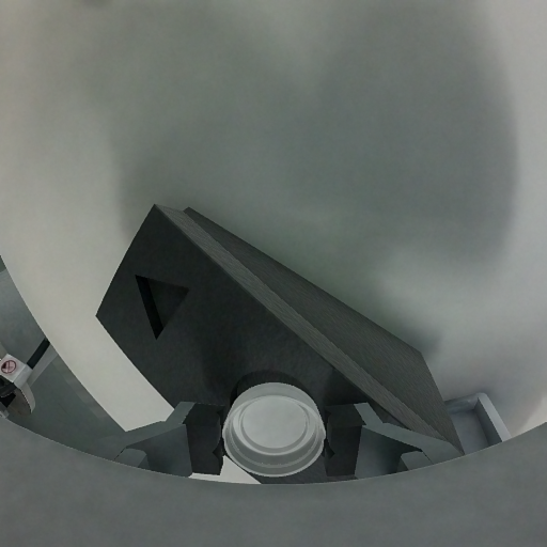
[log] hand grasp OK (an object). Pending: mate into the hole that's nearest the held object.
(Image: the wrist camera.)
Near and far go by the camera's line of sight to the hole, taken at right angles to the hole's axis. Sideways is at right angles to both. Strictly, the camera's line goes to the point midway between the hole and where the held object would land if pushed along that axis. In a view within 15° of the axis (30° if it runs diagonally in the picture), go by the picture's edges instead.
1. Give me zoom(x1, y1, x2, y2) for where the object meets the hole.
zoom(210, 280, 390, 460)
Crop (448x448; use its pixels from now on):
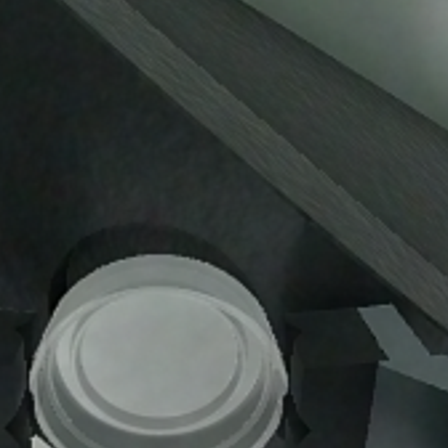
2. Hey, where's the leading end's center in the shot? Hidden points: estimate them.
(159,352)
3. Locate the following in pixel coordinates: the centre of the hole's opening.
(152,323)
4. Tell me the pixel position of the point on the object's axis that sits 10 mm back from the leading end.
(158,389)
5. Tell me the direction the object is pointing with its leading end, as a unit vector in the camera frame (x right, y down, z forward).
[0.01, 0.00, 1.00]
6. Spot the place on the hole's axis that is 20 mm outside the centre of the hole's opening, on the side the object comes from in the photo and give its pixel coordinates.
(107,401)
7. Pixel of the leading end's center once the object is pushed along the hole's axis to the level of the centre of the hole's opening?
(167,336)
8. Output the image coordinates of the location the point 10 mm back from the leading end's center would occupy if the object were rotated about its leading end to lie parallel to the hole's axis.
(138,391)
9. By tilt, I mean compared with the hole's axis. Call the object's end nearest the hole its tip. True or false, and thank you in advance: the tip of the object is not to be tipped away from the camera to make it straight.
True
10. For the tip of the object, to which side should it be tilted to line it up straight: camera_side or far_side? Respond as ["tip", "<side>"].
["tip", "camera_side"]
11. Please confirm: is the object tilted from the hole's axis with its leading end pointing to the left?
Yes
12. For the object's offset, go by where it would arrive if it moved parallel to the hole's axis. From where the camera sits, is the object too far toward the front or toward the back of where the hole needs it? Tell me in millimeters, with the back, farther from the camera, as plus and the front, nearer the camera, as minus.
+1.0 mm
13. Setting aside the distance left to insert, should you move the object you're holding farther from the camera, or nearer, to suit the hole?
Nearer
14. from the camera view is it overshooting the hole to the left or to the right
to the right
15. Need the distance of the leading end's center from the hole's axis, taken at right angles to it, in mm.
2.9
